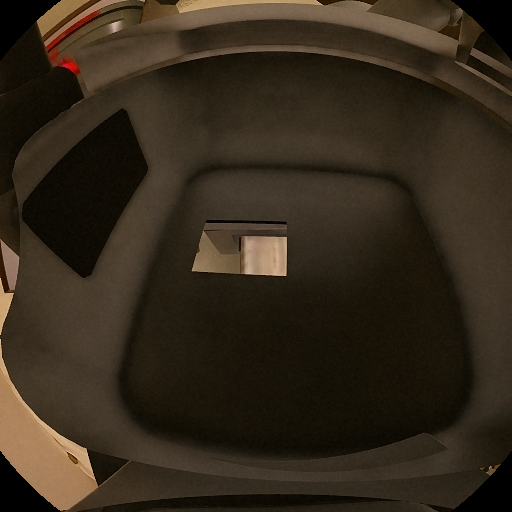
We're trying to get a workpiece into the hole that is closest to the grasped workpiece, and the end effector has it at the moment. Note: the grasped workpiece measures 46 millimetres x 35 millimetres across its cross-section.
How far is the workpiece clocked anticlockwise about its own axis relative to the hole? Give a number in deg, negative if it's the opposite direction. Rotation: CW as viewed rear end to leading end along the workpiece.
-8
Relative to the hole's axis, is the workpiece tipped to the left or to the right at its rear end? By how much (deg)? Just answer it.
1 degree right
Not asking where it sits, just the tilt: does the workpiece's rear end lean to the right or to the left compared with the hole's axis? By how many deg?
1 degree right
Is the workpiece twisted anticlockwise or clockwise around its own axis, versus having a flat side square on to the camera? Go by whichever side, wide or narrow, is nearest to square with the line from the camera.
Clockwise
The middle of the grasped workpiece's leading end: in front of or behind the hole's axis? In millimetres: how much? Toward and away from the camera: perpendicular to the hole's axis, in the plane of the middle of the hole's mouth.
Can't tell exactly from this view: somewhere between 7.0 mm in front and 3.0 mm behind. I'd look again from closer, or from another side.
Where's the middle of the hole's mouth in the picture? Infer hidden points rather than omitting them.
[268, 243]
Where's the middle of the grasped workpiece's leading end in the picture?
[272, 245]
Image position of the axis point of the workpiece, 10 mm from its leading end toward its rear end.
[273, 259]
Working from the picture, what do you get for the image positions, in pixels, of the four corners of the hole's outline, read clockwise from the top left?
[231, 234], [305, 233], [298, 250], [238, 251]
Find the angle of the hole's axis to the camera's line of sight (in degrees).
71
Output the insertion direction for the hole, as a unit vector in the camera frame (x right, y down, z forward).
[0.00, -0.96, 0.28]
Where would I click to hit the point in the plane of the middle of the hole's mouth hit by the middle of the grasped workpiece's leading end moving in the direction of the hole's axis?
[272, 242]
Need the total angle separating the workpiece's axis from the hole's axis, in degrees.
1
